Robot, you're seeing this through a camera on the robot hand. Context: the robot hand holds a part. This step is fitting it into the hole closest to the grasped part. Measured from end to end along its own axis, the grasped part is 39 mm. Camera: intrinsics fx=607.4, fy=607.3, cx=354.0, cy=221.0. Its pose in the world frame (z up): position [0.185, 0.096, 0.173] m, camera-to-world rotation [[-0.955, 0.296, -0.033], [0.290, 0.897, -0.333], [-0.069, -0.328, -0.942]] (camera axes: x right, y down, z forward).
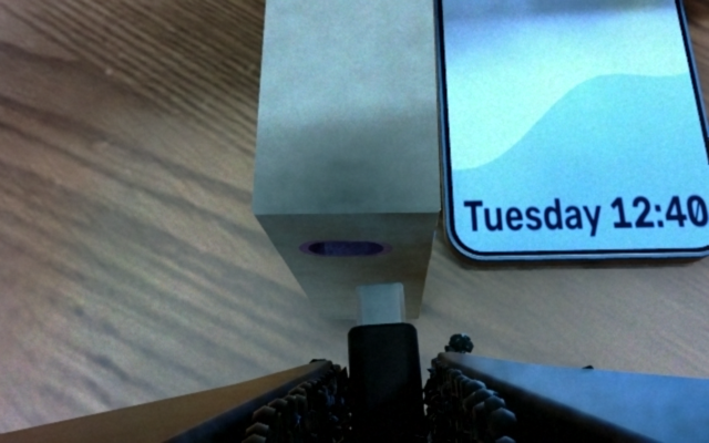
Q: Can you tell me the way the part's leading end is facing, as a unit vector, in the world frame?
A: [-0.24, -0.97, -0.10]

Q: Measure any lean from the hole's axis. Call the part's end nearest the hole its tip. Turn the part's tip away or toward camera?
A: toward

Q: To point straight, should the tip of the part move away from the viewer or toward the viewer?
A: toward
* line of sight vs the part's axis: 71°
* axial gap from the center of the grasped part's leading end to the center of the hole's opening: 5.7 mm

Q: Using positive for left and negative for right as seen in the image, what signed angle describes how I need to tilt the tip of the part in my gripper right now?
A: -3°

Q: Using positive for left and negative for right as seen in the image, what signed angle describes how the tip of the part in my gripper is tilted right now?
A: 3°
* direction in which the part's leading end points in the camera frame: [-0.05, -0.91, 0.42]

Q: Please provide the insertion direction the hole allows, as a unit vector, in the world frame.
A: [-0.30, -0.95, 0.00]

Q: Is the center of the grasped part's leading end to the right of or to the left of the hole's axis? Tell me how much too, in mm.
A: 5.7 mm right

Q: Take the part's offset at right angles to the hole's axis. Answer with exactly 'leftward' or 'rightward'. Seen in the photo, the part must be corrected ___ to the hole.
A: leftward
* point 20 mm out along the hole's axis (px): (344,367)

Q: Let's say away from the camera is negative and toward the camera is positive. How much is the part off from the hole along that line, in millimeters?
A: -3.1 mm

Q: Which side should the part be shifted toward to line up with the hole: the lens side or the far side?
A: the lens side

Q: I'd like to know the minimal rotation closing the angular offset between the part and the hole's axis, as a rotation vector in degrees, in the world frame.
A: [-5, 2, -4]
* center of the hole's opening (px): (345,248)

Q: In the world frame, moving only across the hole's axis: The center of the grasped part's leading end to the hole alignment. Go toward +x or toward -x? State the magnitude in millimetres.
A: 5.3 mm +x
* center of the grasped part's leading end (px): (378,285)
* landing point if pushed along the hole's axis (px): (378,253)

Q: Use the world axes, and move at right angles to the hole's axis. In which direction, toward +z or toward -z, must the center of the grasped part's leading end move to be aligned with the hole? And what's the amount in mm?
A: 3.4 mm +z
